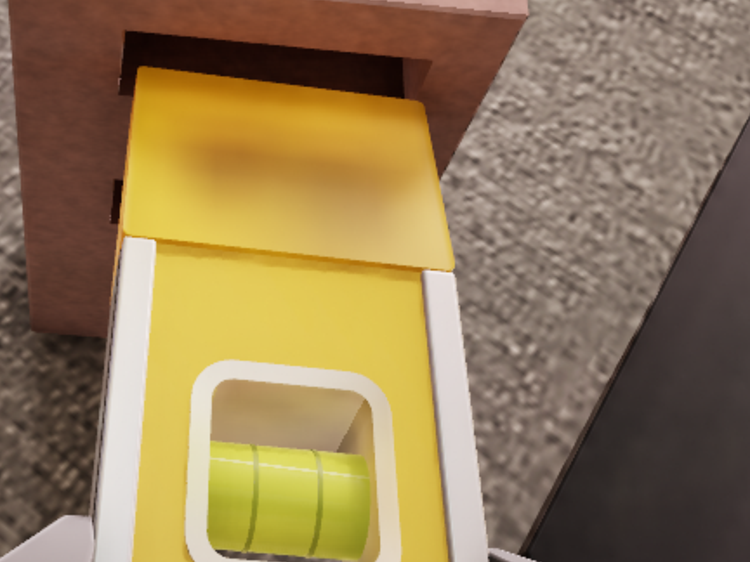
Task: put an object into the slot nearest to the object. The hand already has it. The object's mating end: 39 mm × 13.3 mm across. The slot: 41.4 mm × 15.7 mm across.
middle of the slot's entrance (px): (271, 78)
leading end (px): (276, 101)
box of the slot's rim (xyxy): [118, 30, 433, 122]
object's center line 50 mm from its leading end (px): (278, 450)
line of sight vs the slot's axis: 55.8°
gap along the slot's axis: 2.9 mm
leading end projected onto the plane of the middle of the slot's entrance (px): (277, 84)
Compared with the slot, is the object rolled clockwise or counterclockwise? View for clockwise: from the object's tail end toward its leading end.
clockwise
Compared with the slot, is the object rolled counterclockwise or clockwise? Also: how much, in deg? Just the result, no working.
clockwise, 2.5°
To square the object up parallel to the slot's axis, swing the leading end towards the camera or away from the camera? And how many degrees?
towards, 7.7°
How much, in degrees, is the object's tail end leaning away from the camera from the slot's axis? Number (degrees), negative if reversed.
-7.7
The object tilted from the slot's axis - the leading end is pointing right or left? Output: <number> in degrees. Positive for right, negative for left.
-1.0
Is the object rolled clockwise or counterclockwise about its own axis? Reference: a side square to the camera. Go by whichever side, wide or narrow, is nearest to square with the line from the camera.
clockwise
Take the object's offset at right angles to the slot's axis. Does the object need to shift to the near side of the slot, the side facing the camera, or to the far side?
near
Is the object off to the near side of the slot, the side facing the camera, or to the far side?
far
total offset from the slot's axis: 1.7 mm
